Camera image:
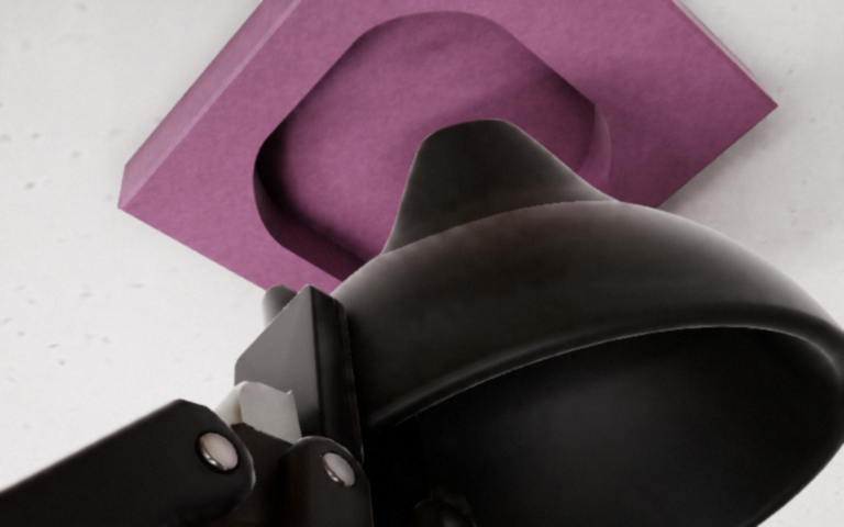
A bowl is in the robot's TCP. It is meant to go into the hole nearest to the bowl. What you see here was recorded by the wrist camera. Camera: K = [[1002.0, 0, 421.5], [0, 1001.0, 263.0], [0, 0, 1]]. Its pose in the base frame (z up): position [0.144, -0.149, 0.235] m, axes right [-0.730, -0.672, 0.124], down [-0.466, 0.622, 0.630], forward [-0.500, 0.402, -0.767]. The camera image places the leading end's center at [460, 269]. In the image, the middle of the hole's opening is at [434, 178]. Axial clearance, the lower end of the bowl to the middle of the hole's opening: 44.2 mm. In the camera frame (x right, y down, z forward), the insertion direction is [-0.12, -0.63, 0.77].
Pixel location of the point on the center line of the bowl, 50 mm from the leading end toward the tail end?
[536, 460]
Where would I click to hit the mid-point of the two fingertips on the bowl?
[317, 347]
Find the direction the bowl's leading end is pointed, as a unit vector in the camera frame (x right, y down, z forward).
[-0.27, -0.74, 0.61]
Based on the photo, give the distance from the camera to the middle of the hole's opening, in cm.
26.4 cm
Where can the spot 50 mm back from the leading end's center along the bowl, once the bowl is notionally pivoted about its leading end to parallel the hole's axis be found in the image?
[501, 439]
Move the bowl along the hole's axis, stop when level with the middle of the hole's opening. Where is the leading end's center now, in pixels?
[434, 160]
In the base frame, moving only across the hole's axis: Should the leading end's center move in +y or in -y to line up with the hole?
+y
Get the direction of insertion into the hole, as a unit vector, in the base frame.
[0.00, 0.00, -1.00]
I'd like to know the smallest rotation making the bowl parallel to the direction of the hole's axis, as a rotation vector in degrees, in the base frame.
[2, 14, 0]
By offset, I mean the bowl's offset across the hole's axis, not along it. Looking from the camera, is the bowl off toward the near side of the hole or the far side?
Near side
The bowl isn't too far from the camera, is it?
No, it isn't.
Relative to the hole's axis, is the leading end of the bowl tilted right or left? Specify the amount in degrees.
Left, 7 deg
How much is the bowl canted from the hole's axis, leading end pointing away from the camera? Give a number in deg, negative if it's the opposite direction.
-12
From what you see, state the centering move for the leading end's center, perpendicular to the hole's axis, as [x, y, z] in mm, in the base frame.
[-4.0, 4.0, 0.0]
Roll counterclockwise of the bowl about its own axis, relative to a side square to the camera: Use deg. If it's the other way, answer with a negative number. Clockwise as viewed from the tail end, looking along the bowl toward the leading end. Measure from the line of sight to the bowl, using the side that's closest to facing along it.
30
